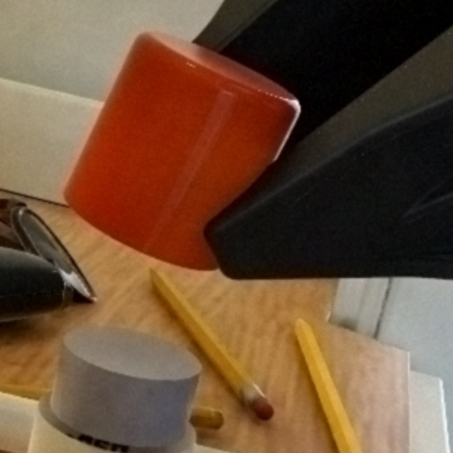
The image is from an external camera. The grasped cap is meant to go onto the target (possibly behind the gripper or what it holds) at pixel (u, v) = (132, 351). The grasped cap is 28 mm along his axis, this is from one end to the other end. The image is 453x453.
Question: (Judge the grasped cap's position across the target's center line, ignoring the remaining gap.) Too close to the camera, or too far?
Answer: Too far.

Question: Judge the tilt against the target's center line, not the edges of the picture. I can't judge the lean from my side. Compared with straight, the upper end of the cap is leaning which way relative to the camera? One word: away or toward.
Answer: toward

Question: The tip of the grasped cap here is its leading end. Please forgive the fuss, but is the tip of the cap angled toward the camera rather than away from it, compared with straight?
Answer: No

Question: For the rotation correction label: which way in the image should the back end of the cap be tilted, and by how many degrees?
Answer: Left, 13°

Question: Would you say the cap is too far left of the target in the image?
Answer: Yes
